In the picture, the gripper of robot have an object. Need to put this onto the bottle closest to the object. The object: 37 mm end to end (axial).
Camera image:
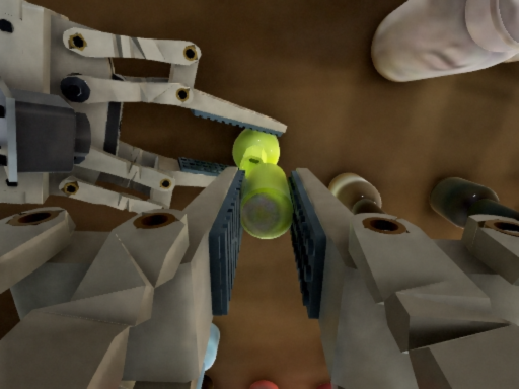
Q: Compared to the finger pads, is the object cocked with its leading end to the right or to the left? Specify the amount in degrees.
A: 0°

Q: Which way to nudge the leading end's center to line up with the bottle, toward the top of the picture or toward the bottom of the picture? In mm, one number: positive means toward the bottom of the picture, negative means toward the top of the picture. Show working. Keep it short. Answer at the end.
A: Leading end at (267, 181), bottle at (252, 168)
Gap along the axis ≈ 12.8 mm
Pushed straight on, it lands at (266, 173)
Its miss has a component of 5.2 px toward the bottom of the picture
Scale that way ≈ 2.03 px/mm
Offset = 5.2 / 2.03 = 2.6 mm
Answer: -2.6
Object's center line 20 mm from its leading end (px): (266, 196)
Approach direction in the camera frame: [0.02, -0.32, 0.95]
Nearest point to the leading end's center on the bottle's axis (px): (251, 175)
